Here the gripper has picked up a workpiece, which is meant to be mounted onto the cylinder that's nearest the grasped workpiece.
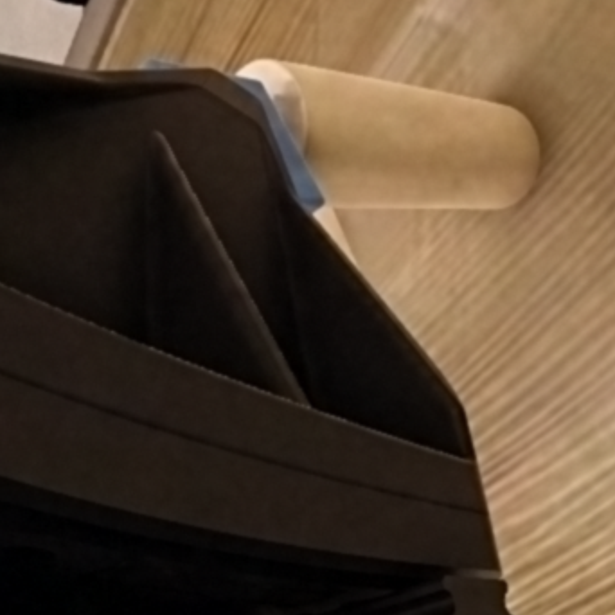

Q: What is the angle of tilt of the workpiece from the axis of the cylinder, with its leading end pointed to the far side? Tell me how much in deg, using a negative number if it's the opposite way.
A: 15
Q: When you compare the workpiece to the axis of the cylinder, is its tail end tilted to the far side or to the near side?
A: near side
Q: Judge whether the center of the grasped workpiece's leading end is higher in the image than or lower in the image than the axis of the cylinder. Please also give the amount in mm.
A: 10.0 mm lower
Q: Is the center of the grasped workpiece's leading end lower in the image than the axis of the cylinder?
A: yes
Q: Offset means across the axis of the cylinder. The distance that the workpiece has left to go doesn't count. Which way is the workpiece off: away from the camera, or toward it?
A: toward
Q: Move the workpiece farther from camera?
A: Yes
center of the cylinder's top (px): x=254, y=132
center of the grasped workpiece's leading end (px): x=237, y=182
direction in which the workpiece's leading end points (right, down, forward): [0.61, 0.01, 0.79]
